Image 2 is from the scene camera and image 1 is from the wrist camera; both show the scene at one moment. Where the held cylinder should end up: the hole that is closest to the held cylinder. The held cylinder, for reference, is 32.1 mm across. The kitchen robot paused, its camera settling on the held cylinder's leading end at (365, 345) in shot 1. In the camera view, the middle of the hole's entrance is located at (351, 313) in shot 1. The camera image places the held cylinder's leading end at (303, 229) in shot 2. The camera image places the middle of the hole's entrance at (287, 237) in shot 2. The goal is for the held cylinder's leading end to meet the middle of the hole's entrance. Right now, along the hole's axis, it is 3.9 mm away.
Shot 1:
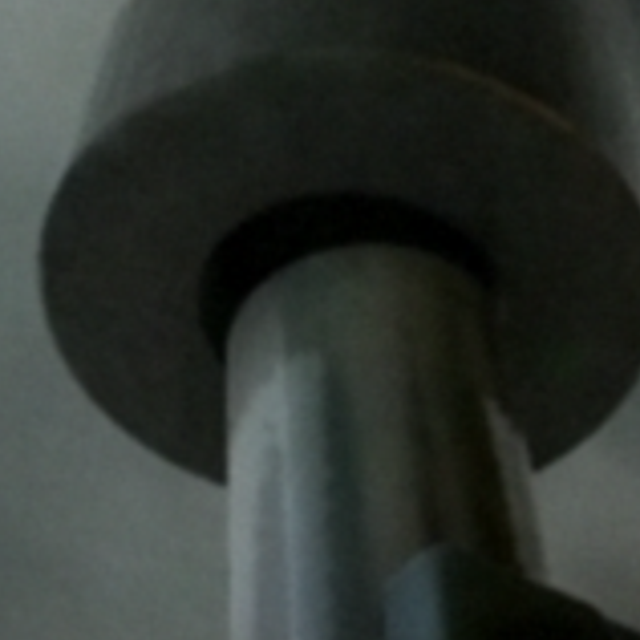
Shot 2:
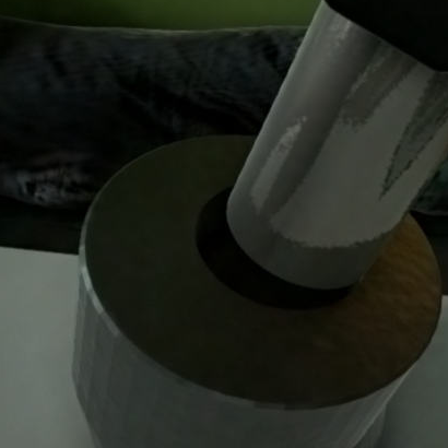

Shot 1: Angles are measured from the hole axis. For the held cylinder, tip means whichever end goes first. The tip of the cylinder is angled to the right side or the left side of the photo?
It is angled to the left side.
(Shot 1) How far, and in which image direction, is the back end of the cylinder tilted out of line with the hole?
7° to the right
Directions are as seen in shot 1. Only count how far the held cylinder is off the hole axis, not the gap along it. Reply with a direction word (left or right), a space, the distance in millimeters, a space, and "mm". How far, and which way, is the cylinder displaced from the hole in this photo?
right 2 mm
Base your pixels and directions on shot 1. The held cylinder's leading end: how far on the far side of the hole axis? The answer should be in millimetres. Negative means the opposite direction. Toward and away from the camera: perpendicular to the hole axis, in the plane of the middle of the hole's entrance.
1
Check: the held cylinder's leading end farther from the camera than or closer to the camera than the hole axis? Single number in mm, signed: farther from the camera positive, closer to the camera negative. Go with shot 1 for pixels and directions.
1
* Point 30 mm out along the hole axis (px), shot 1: (334, 508)
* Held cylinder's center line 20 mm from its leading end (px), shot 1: (380, 474)
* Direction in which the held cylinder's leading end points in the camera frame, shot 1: [-0.12, -0.66, 0.74]
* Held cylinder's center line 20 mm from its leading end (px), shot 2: (345, 156)
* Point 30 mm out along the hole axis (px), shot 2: (332, 124)
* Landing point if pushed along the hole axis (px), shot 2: (297, 242)
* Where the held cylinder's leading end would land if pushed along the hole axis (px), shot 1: (367, 322)
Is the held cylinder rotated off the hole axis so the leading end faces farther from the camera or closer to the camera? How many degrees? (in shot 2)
4° closer
